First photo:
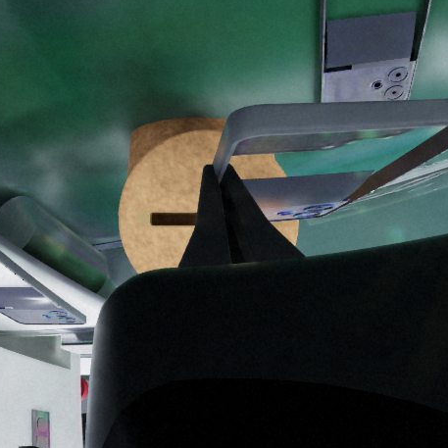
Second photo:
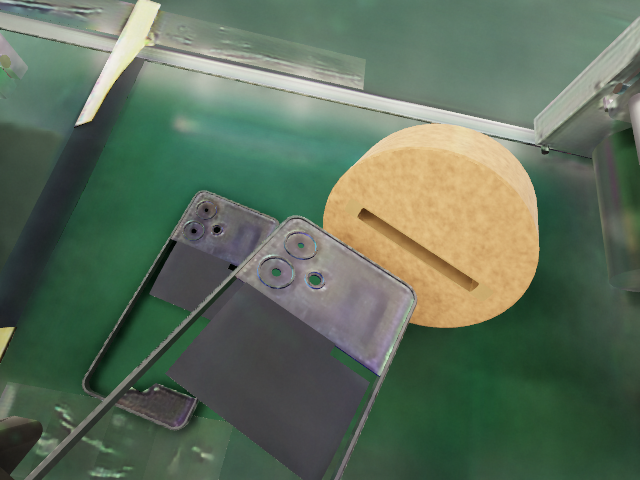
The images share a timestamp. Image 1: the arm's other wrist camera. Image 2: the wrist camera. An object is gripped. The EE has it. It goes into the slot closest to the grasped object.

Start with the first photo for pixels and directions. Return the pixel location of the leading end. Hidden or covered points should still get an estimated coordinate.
(261,217)

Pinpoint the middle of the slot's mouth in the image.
(209,218)

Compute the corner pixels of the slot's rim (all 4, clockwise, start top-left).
(149,212), (268,211), (268,223), (150,225)

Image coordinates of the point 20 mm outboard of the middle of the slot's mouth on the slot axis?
(212,218)

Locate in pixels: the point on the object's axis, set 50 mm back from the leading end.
(280,200)

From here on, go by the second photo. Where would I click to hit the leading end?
(354,253)

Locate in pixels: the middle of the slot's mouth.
(416,249)

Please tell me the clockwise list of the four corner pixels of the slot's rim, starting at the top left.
(362,207), (480,284), (470,292), (356,217)

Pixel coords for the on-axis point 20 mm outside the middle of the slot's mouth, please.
(407,269)

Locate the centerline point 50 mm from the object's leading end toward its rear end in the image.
(303,327)

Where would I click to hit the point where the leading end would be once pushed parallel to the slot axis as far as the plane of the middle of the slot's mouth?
(375,222)

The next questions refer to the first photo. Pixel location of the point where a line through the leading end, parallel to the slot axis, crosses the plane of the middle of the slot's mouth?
(252,217)

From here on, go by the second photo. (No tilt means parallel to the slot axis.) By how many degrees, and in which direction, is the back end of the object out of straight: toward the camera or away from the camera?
9°, away from the camera

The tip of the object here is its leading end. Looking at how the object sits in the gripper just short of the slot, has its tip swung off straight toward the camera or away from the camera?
Its tip has swung 9° toward the camera.

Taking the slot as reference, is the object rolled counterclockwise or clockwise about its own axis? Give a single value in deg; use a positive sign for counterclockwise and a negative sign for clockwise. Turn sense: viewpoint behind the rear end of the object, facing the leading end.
2

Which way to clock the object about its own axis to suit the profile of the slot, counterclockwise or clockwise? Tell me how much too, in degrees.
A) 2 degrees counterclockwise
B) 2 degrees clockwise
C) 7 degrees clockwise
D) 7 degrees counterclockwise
B

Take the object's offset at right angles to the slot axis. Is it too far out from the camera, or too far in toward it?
Too far in toward the camera, 3.1 mm.

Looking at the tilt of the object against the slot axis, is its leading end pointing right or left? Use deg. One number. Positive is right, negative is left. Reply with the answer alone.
1

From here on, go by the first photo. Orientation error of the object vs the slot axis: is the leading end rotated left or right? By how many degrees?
0 degrees

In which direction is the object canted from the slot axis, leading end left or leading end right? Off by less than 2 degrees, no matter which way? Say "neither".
neither
